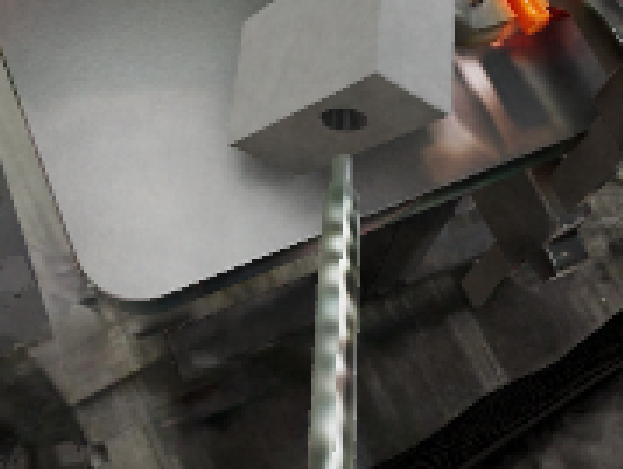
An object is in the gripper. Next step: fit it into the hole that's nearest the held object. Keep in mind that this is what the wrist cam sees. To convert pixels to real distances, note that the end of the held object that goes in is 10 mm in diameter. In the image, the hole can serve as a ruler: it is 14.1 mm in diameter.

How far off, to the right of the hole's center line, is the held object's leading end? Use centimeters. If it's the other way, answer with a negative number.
0.1
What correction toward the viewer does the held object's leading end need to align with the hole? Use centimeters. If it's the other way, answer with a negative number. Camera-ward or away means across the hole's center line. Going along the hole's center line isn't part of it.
-0.4
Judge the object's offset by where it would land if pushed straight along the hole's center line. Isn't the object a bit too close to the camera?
Yes
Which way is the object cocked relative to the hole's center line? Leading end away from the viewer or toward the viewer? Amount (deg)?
15° away
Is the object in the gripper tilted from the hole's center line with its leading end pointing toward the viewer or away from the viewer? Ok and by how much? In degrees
15° away
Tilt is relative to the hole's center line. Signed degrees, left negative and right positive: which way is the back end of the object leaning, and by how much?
+2°
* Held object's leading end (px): (342, 161)
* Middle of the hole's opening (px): (344, 119)
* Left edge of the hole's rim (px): (319, 117)
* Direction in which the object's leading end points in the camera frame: [0.00, -0.82, 0.57]
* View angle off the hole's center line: 62°
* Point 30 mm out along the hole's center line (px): (336, 216)
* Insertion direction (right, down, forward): [0.05, -0.94, 0.34]
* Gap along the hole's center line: 1.5 cm
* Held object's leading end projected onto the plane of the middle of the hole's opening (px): (346, 113)
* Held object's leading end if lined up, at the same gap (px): (340, 166)
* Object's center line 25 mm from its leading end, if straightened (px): (336, 246)
